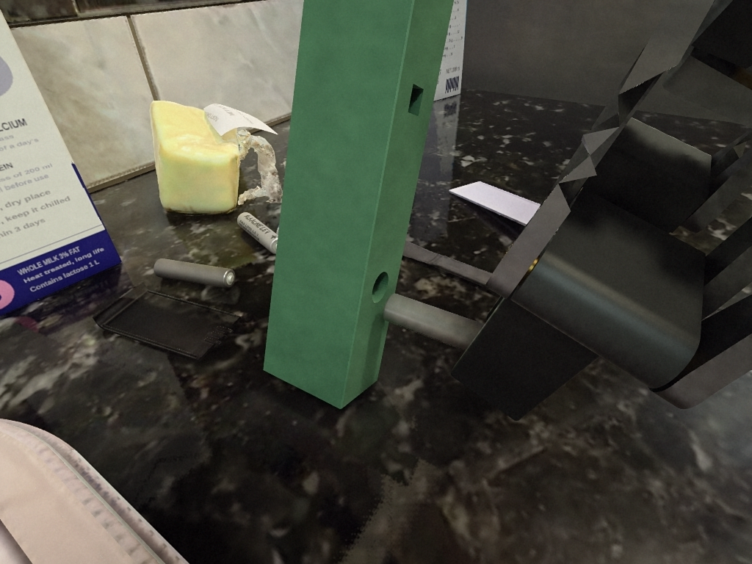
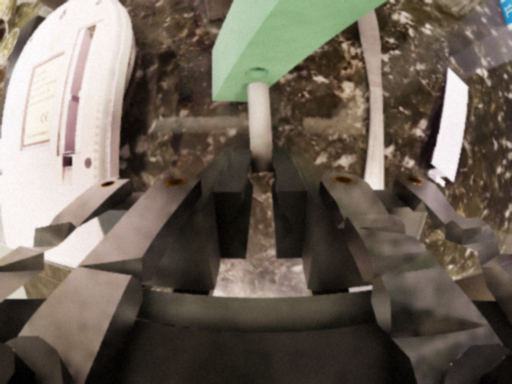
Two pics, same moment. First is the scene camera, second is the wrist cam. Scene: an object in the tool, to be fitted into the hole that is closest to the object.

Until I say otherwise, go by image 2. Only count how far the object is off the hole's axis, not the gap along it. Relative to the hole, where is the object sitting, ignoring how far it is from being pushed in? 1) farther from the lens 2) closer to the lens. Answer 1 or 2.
1

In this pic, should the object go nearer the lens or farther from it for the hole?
Nearer

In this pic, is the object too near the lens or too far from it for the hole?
Too far
